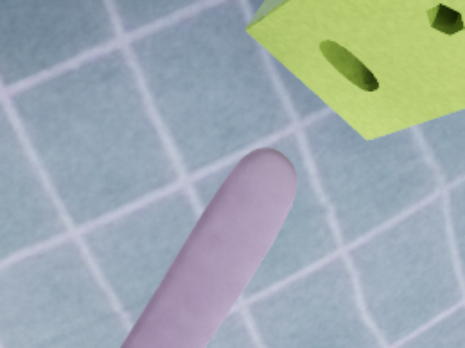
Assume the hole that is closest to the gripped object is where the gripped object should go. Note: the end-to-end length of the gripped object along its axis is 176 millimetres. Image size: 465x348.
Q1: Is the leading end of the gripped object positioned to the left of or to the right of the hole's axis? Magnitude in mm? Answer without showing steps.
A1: left, 3 mm

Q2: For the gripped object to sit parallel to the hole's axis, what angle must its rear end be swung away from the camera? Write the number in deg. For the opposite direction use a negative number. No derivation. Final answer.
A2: 0

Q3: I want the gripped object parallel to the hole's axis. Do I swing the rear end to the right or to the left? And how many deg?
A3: right, 1°

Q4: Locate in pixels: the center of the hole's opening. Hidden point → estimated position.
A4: (349, 66)

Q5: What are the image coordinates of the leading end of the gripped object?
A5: (282, 154)

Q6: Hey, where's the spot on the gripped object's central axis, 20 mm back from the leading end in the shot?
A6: (236, 228)

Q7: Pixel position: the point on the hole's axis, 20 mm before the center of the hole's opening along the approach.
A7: (313, 129)

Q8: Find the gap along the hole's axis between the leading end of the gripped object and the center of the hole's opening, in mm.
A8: 29 mm

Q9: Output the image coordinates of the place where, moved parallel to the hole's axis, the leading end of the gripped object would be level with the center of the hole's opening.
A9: (337, 60)
